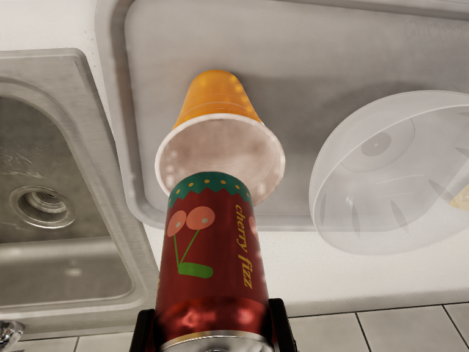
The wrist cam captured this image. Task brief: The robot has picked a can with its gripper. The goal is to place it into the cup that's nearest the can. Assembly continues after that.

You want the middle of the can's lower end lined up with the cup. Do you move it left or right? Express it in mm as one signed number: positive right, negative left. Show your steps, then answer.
Leading end at (210, 194), cup at (221, 172)
Gap along the axis ≈ 9.7 mm
Pushed straight in, it lands at (210, 185)
Its miss has a component of 11.6 px left
Scale that way ≈ 1.39 px/mm
Offset = 11.6 / 1.39 = 8.3 mm
=> 8.3
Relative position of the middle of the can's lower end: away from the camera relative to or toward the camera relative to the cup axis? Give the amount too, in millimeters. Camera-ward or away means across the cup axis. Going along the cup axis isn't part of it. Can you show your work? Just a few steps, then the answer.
Leading end at (210, 194), cup at (221, 172)
Gap along the axis ≈ 9.7 mm
Pushed straight in, it lands at (210, 185)
Its miss has a component of 12.9 px away from the camera
Scale that way ≈ 1.04 px/mm
Offset = 12.9 / 1.04 = 12.4 mm
=> 12.4 mm away
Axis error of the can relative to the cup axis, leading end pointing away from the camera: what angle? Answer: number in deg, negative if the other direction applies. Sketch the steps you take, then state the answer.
Leading end at (210, 194)
50 mm back along its center line: (211, 255)
If it were straight, that would be at (211, 255)
The difference has a component of 0.1 px away from the camera
At about 1.0 px/mm, that's 0.1 / 1.0 = 0.1 mm
Its tail end leans asin(0.1 / 50) = 0° that way
=> 0
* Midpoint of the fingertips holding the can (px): (213, 307)
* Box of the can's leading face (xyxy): [176, 169, 243, 217]
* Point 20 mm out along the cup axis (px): (222, 191)
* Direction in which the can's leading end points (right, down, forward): [-0.08, -0.66, 0.75]
